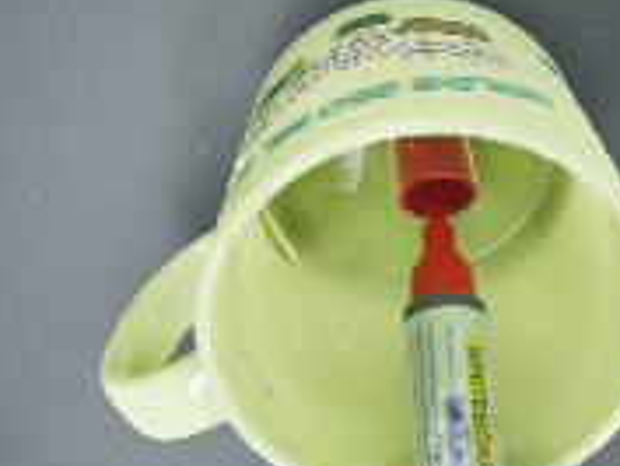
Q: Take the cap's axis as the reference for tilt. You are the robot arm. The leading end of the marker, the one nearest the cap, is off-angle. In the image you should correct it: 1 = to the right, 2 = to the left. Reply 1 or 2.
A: 2
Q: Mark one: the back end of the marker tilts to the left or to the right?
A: left
